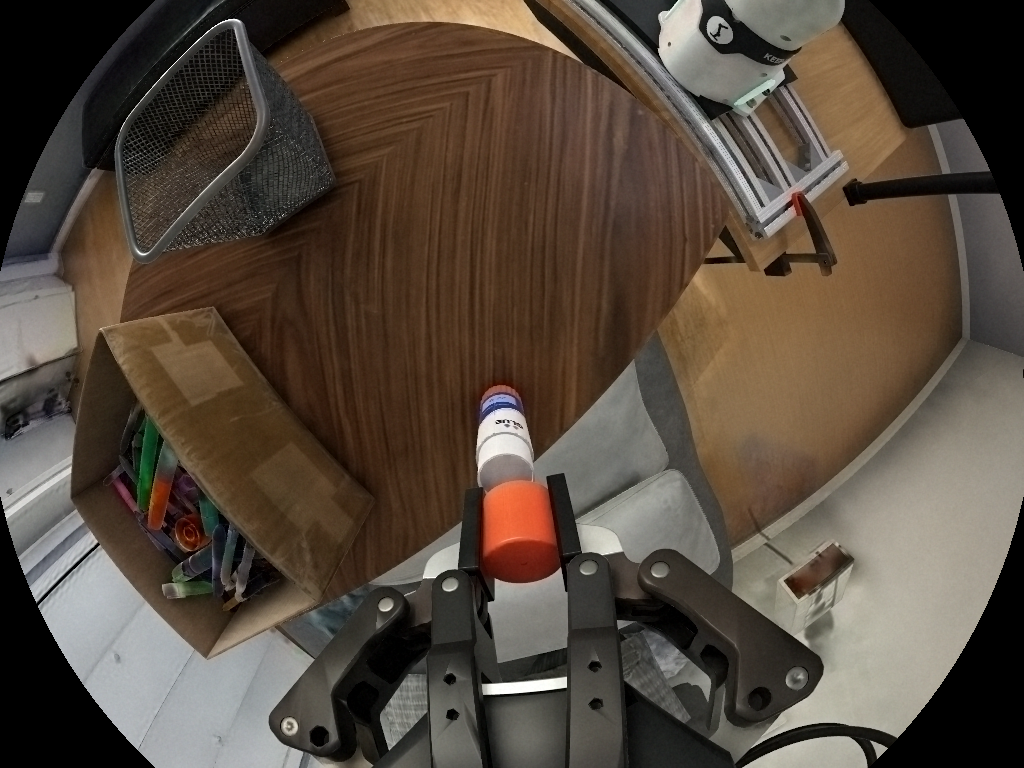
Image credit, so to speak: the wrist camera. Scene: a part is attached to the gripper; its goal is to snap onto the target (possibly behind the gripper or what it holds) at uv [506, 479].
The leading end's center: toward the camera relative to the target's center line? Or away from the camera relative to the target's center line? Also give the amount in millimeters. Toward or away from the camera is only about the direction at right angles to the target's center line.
away, 3.7 mm
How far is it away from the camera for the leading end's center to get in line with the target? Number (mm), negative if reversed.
-3.7
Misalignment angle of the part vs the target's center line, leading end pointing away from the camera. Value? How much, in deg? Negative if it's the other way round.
-13
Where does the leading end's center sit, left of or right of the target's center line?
right
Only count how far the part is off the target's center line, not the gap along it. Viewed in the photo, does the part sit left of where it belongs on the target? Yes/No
No
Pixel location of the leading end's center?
[518, 506]
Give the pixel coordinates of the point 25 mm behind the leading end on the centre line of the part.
[523, 561]
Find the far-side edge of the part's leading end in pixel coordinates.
[520, 528]
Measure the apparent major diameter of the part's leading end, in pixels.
73 px
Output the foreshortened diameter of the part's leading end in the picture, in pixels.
49 px
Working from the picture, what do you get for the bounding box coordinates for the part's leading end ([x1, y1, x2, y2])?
[482, 479, 554, 528]
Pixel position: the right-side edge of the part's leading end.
[554, 502]
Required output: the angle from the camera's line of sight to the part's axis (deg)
47°
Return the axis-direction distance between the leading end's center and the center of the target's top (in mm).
14.6 mm
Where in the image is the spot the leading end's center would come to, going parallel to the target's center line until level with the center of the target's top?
[516, 486]
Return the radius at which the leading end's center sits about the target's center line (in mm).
5.3 mm
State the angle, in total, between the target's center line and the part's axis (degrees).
13°
